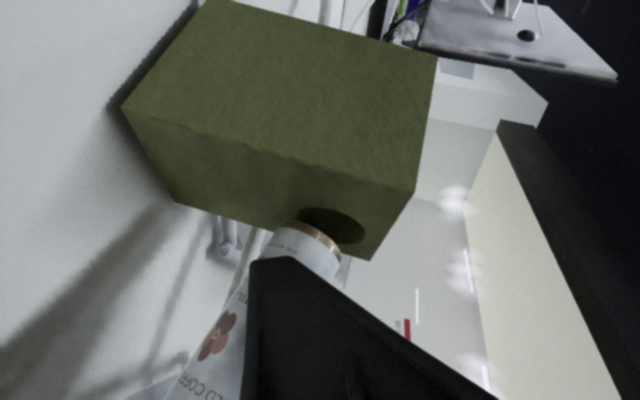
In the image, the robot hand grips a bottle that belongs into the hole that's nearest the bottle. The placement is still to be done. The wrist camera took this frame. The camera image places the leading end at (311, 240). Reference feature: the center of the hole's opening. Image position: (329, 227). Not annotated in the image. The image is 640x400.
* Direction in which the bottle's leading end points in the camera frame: [0.46, -0.74, 0.49]
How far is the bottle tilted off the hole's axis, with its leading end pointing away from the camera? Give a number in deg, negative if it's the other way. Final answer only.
0.7
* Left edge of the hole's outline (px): (295, 216)
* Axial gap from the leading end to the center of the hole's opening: 6 mm
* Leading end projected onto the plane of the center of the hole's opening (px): (317, 224)
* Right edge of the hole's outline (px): (364, 238)
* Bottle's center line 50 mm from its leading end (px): (222, 391)
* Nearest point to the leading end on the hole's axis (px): (324, 243)
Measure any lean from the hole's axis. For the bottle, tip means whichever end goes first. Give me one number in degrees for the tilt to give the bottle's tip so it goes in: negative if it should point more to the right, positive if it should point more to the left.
+11.7°
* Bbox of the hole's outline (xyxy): [295, 207, 365, 244]
